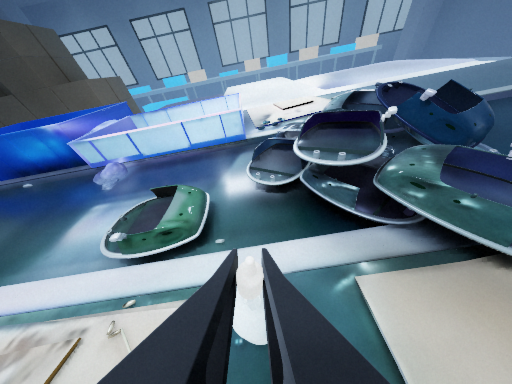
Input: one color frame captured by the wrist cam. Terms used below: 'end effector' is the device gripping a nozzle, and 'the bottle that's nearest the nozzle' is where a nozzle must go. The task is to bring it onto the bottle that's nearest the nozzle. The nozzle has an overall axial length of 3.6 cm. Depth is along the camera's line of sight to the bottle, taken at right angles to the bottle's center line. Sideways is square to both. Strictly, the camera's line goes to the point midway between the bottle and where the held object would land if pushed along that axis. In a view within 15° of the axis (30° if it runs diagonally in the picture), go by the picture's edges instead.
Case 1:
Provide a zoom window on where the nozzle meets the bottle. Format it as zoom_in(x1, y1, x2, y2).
zoom_in(200, 240, 300, 340)
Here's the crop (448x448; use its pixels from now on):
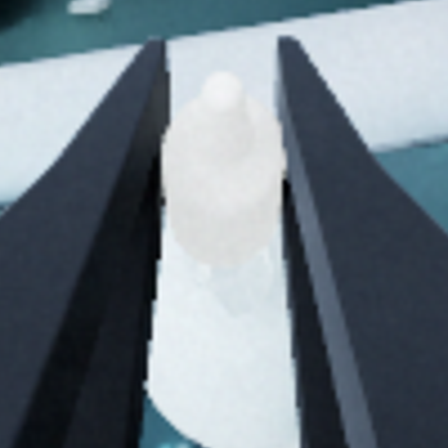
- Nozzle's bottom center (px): [224, 199]
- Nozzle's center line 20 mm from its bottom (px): [219, 143]
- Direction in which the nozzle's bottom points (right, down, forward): [0.00, 0.76, 0.65]
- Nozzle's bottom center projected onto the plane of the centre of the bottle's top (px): [243, 237]
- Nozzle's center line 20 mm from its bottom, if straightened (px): [196, 146]

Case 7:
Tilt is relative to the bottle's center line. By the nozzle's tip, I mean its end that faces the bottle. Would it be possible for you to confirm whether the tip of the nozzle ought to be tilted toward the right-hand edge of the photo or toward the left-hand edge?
It ought to be tilted toward the right-hand edge.

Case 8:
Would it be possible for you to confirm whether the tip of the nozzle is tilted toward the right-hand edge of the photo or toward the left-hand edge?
It is tilted toward the left-hand edge.
